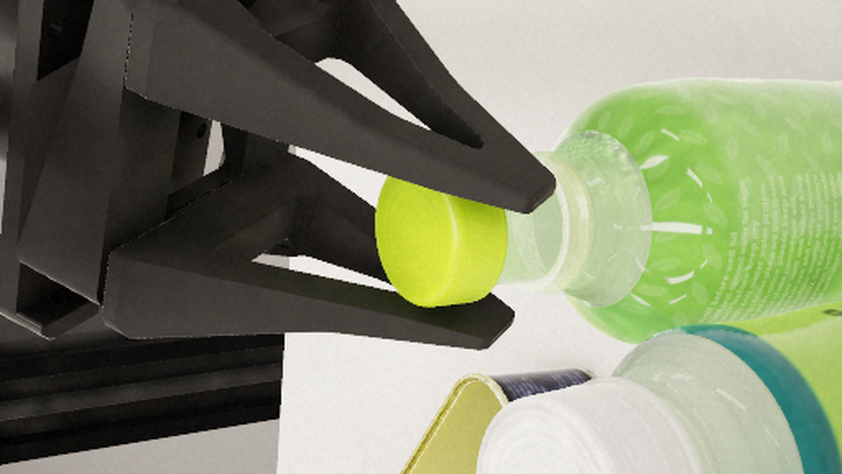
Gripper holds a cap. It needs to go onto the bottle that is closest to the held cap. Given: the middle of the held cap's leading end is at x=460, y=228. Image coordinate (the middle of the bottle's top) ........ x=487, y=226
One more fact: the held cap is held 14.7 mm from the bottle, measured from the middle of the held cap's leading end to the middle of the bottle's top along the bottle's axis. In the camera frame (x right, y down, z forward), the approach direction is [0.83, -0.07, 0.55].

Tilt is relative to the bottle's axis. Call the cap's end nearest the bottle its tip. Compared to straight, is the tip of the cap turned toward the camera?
No
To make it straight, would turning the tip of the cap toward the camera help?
Yes
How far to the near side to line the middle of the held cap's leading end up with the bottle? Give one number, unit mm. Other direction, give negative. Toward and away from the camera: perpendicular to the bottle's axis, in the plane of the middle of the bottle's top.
-11.1
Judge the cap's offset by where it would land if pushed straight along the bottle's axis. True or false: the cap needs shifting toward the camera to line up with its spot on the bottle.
False
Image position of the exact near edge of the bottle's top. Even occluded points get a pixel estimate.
x=524, y=223
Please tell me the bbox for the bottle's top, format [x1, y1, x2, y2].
[453, 167, 524, 285]
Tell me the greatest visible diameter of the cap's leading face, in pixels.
149
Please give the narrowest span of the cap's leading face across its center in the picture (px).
89
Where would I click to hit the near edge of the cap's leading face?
x=507, y=224
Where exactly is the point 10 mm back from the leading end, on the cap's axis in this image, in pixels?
x=420, y=232
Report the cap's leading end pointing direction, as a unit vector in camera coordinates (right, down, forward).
[0.82, -0.09, 0.57]
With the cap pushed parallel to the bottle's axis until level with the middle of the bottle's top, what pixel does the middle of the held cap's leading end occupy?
x=518, y=223
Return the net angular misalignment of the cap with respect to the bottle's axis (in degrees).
2.1
